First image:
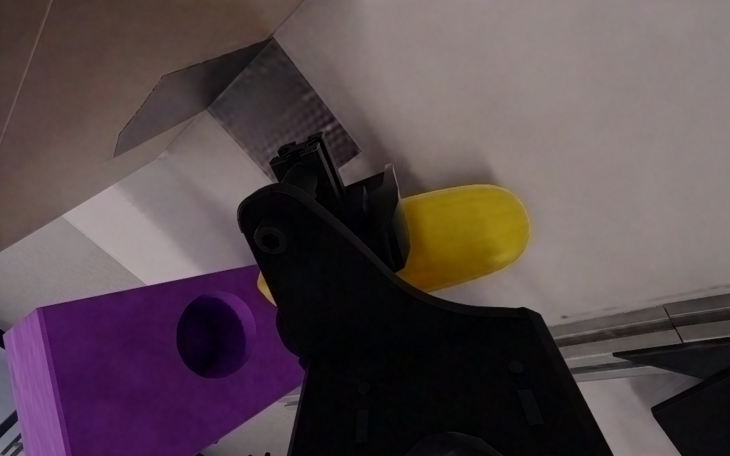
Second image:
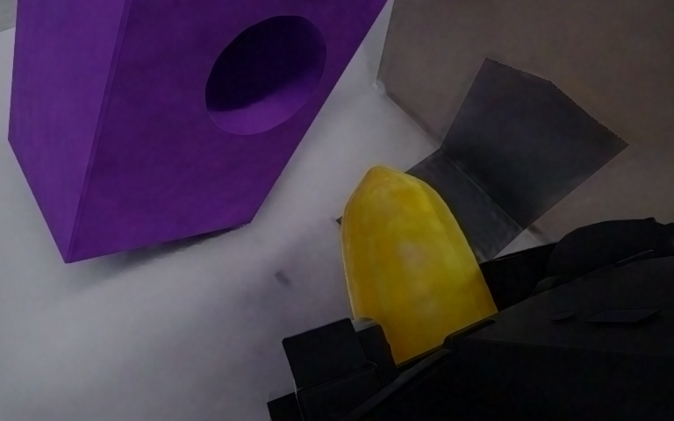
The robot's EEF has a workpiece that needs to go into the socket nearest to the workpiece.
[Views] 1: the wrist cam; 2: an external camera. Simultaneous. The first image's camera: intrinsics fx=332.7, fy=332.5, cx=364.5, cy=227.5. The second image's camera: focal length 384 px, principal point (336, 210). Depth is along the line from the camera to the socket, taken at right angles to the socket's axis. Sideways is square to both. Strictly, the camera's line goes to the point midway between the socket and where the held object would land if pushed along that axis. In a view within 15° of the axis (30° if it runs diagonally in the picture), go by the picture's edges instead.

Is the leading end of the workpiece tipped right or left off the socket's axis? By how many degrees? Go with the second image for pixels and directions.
Right, 23°
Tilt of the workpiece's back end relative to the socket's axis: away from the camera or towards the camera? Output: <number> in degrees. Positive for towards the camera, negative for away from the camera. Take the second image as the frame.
-8
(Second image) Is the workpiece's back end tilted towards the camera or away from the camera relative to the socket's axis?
Away
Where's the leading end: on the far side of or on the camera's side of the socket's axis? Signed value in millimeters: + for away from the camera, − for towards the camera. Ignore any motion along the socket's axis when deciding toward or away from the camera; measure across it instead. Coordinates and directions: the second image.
11.0
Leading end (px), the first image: (258, 285)
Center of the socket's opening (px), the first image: (220, 332)
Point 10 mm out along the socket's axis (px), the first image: (234, 328)
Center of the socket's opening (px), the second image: (270, 81)
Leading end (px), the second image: (374, 166)
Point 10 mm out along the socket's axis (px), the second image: (292, 107)
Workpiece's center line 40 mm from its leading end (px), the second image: (426, 325)
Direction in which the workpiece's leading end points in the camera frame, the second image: [-0.29, -0.95, 0.14]
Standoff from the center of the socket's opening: 31.3 mm
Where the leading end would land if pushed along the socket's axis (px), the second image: (303, 87)
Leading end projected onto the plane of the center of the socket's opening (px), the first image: (212, 303)
